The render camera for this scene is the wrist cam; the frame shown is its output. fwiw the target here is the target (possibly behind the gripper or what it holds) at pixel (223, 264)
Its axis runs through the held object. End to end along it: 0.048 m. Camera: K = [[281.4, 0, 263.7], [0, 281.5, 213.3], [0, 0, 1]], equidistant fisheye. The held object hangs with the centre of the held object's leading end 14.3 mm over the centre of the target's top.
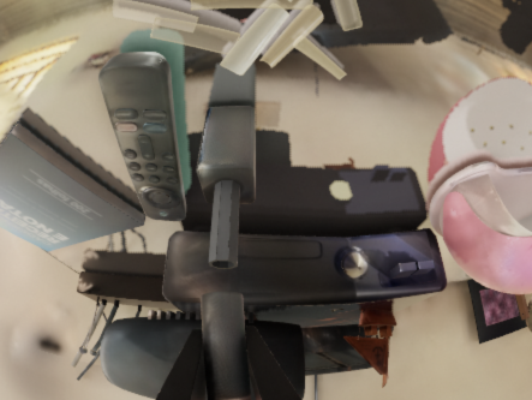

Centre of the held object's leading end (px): [221, 296]
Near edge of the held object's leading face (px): [221, 291]
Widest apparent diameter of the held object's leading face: 42 px
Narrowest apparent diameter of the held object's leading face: 9 px
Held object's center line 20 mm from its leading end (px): [224, 345]
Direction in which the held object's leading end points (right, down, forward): [-0.10, -0.87, 0.48]
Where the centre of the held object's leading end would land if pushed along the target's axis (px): [222, 263]
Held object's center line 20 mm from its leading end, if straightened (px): [220, 345]
